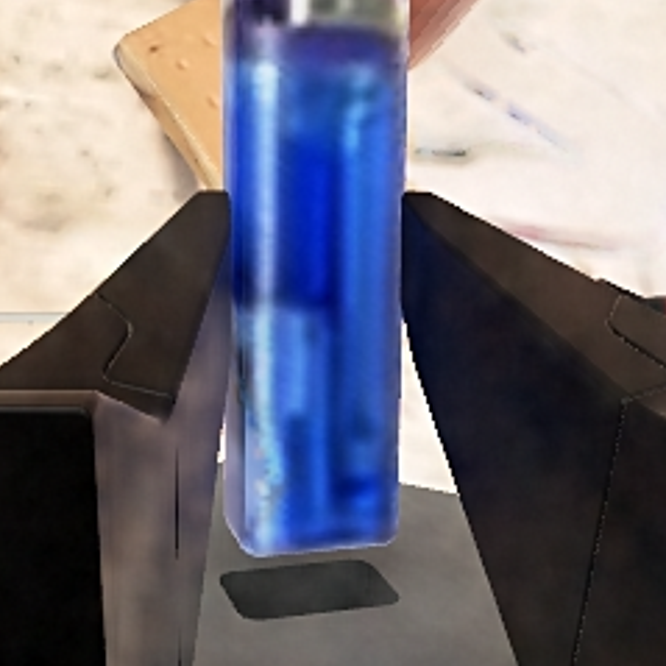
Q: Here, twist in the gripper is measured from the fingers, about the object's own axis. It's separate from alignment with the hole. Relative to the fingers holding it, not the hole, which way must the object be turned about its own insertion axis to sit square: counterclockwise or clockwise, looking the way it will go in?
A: Clockwise
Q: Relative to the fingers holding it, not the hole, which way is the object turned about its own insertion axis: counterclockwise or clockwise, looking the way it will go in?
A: Counterclockwise
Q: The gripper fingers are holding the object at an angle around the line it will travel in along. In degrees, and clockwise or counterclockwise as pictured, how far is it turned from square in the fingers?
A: 9 degrees, counterclockwise
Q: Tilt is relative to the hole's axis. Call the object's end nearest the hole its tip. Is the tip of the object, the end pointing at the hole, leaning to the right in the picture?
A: Yes
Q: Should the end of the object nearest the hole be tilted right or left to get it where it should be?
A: left
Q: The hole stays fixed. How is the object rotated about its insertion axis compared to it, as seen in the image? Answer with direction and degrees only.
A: clockwise 2 degrees
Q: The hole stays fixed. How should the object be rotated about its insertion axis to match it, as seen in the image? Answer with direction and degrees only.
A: counterclockwise 2 degrees
